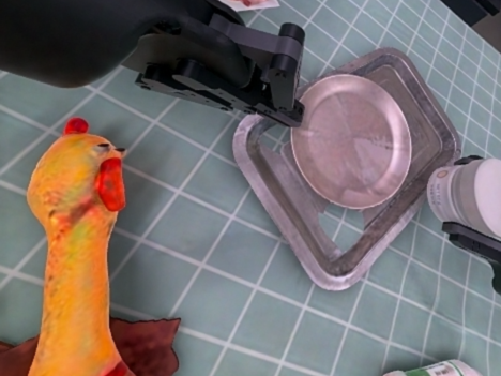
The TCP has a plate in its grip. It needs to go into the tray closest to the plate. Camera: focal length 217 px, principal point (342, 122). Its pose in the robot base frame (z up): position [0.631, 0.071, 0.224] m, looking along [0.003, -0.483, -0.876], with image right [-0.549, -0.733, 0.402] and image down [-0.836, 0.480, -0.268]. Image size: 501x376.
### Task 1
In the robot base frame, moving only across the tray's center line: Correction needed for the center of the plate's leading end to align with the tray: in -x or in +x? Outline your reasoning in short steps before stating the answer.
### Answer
Move down in the image ≈ 11.1 mm, along [-0.97, 0.23, 0.00]
Move away from the camera ≈ 23.6 mm, along [-0.23, -0.97, 0.00]
x: 11.1 × -0.97 + 23.6 × -0.23 = -16.2 mm
=> -x

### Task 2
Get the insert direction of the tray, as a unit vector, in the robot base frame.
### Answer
[0.00, 0.00, -1.00]

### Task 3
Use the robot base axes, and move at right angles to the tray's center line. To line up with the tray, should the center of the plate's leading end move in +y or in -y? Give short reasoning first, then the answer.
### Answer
Move down in the image ≈ 11.1 mm, along [-0.97, 0.23, 0.00]
Move away from the camera ≈ 23.6 mm, along [-0.23, -0.97, 0.00]
y: 11.1 × 0.23 + 23.6 × -0.97 = -20.3 mm
=> -y

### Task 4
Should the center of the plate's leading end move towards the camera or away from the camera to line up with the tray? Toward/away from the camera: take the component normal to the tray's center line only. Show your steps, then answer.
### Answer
Leading end at (353, 138), tray at (372, 142)
Gap along the axis ≈ 3.8 mm
Pushed straight in, it lands at (351, 139)
Its miss has a component of 18.1 px towards the camera
Scale that way ≈ 0.77 px/mm
Offset = 18.1 / 0.77 = 23.5 mm
=> away

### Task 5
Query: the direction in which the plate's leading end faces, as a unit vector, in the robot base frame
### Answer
[0.01, 0.02, -1.00]

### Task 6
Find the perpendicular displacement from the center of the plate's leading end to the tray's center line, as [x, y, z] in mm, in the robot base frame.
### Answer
[-16.2, -20.4, 0.0]

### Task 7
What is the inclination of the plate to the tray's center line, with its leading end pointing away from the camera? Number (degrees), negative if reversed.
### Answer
-1

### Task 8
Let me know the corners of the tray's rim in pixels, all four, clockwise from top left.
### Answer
(234, 132), (395, 49), (460, 148), (336, 288)

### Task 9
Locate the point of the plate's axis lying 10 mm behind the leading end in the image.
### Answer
(357, 136)

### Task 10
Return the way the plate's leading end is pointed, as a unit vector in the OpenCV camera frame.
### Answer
[-0.42, 0.27, 0.87]
